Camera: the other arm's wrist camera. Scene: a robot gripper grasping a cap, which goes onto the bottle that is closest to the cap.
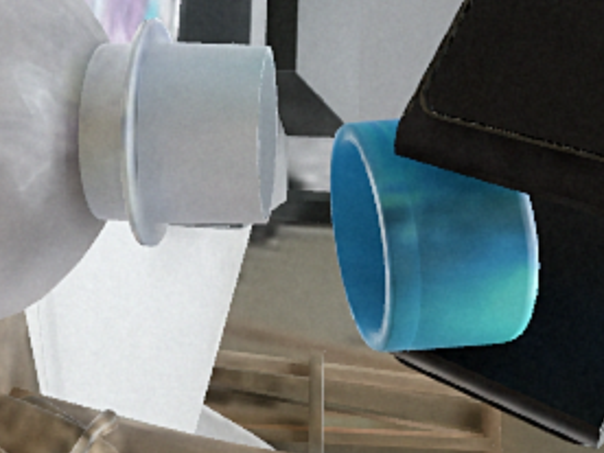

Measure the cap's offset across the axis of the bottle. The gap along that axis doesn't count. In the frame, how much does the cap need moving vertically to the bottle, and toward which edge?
13.3 mm, toward the top edge
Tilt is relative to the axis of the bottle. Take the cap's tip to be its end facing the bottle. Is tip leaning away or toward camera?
toward
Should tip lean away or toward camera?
away
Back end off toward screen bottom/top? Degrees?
Toward screen top, 7.8°
